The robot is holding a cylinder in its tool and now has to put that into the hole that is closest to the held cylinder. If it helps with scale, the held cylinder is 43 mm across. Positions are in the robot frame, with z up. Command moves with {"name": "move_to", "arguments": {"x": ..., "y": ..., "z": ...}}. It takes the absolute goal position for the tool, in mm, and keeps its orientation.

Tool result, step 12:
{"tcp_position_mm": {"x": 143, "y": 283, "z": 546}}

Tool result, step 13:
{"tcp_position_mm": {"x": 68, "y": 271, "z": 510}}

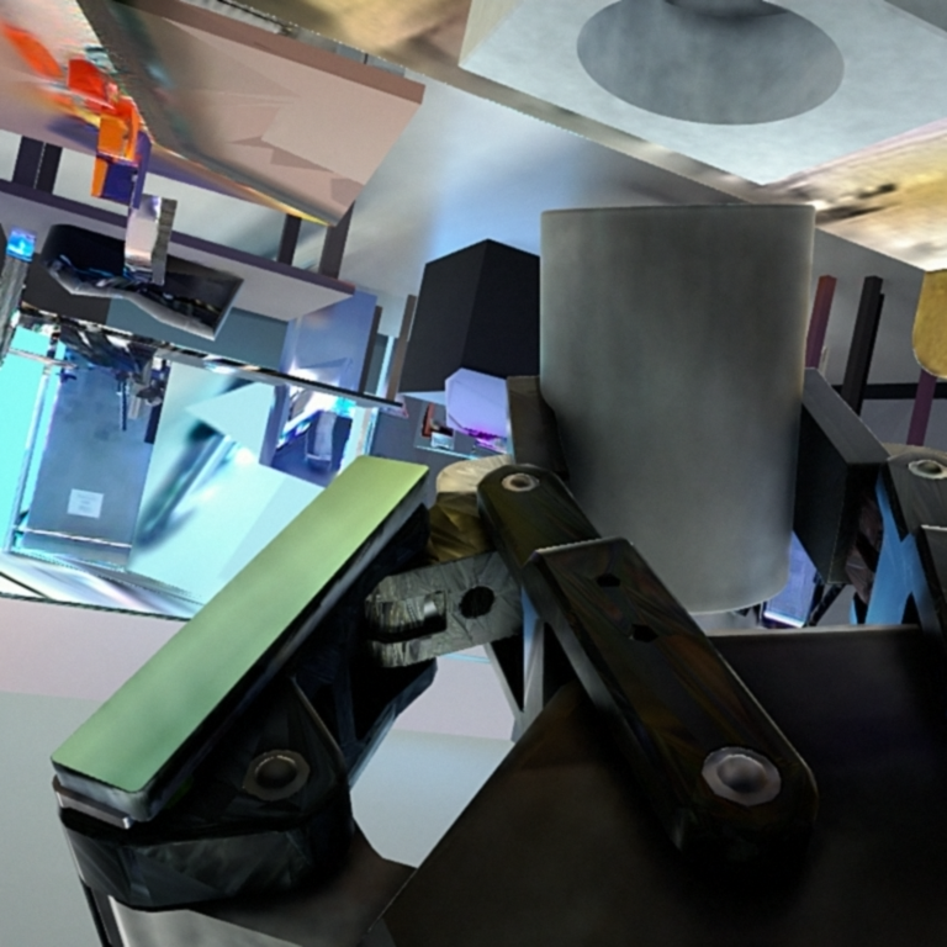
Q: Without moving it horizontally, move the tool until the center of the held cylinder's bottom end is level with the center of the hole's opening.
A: {"name": "move_to", "arguments": {"x": 68, "y": 271, "z": 484}}
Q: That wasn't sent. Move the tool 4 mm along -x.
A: {"name": "move_to", "arguments": {"x": 64, "y": 271, "z": 510}}
